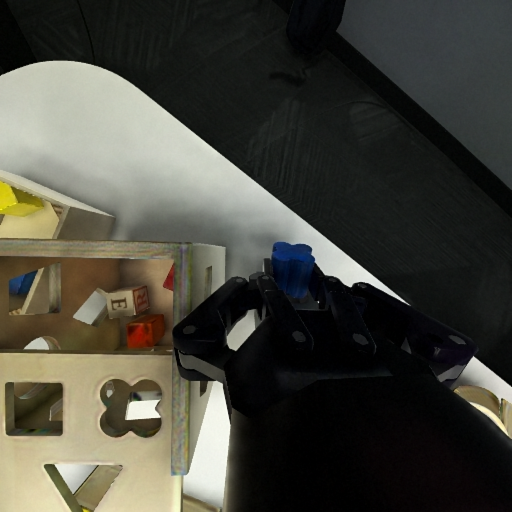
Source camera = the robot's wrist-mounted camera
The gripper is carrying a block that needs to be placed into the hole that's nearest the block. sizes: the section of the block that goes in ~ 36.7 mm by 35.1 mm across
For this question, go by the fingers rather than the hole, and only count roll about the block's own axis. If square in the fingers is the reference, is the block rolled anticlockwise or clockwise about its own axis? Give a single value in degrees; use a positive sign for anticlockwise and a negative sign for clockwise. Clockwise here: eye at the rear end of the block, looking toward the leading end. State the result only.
-7

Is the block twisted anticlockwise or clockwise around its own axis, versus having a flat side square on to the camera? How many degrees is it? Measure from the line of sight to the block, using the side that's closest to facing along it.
6 deg anticlockwise

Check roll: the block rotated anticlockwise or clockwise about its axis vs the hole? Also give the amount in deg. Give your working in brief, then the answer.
Across its leading end, its midline runs from (268, 283) to (305, 287)
Matched to the hole, that would run from (268, 285) to (304, 285)
So it's rolled about 10° clockwise
Final answer: 10 deg clockwise

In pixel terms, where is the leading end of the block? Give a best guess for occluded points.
(287, 285)

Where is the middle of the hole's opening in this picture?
(286, 290)

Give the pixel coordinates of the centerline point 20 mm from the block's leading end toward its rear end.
(289, 269)

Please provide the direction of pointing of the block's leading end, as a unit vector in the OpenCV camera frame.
[-0.04, 0.86, 0.50]

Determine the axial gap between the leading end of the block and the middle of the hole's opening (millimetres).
6.7

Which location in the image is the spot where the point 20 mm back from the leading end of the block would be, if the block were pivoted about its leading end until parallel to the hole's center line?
(289, 268)

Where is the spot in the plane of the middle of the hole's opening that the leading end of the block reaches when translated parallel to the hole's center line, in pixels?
(286, 290)
